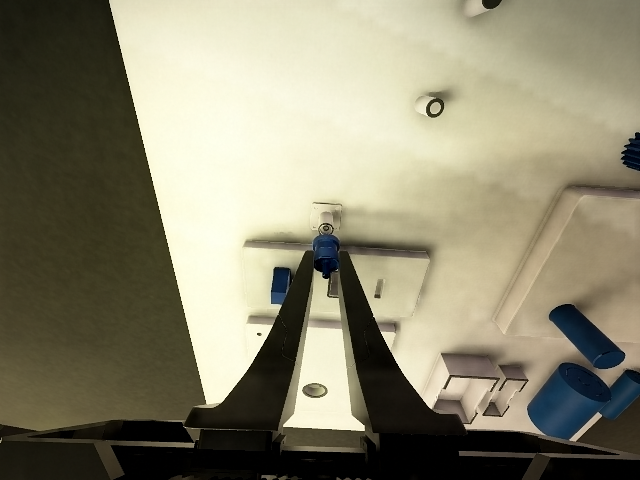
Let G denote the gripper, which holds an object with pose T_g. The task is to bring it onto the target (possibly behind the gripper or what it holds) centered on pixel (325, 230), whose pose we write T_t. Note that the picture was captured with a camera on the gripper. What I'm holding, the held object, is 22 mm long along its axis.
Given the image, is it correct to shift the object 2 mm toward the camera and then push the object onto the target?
No. Tilt the object's back end 16 deg toward the camera, pivoting on its leading end. Then make that move, and slide it straight on.

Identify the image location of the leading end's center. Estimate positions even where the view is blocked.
(326, 243)

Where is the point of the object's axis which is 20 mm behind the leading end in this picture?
(326, 274)

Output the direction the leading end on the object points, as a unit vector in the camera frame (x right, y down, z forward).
[0.01, -0.72, 0.69]

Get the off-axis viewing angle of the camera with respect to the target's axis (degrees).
28 deg

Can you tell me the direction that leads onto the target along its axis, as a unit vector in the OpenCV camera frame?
[0.02, -0.51, 0.86]

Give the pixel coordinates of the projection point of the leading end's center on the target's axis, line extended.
(326, 239)

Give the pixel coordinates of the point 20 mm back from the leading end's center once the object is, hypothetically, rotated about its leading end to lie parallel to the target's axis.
(326, 265)

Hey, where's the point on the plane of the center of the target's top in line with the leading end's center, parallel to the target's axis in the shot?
(326, 233)

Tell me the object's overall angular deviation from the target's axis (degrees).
16 deg
